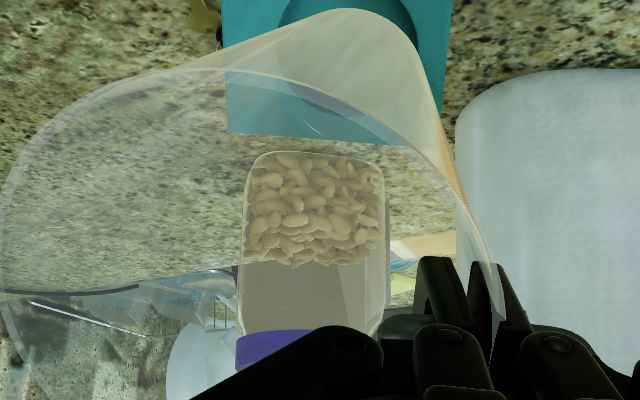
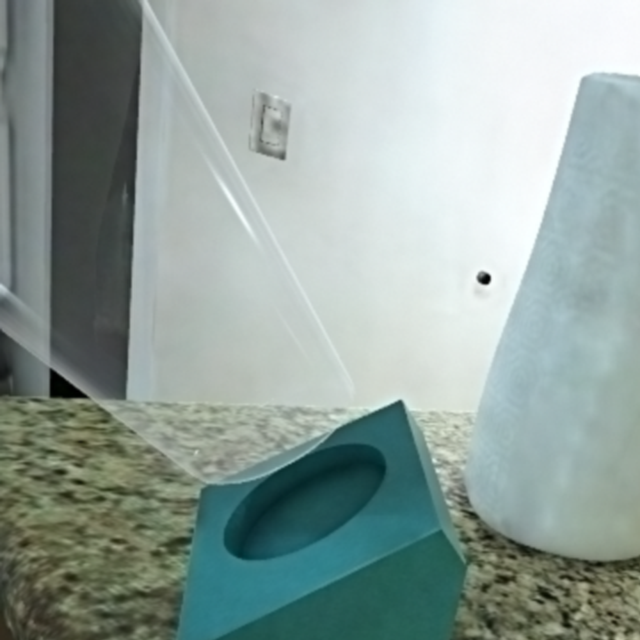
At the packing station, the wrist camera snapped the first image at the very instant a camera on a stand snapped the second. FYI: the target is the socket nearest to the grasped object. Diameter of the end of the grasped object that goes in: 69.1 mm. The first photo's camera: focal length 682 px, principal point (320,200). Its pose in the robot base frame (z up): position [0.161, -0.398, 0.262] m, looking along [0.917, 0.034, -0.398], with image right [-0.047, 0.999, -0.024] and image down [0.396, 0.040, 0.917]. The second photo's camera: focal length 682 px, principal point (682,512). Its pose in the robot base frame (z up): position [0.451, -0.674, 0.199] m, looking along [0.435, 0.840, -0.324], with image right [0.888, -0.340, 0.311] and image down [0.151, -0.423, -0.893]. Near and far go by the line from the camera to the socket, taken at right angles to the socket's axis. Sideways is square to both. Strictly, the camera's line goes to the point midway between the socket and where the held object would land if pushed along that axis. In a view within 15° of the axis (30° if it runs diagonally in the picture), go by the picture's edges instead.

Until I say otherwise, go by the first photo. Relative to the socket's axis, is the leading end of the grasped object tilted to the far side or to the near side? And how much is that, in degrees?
1° to the far side

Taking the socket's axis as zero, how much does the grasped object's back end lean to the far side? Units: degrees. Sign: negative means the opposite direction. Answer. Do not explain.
-1
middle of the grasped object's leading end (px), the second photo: (280,432)

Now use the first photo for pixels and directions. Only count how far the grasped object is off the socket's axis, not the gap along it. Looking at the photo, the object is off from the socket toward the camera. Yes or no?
No

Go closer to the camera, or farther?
Closer.
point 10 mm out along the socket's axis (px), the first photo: (342,55)
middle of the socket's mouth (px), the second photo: (306,497)
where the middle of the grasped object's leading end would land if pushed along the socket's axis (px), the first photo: (357,63)
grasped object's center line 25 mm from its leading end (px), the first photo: (342,98)
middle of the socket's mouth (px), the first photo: (345,49)
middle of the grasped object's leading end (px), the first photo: (349,80)
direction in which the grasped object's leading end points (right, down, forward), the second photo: [0.25, 0.70, 0.67]
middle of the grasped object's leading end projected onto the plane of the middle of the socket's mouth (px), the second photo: (320,482)
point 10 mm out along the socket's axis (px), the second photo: (291,479)
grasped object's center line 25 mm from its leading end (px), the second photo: (237,380)
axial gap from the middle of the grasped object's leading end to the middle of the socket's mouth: 27 mm
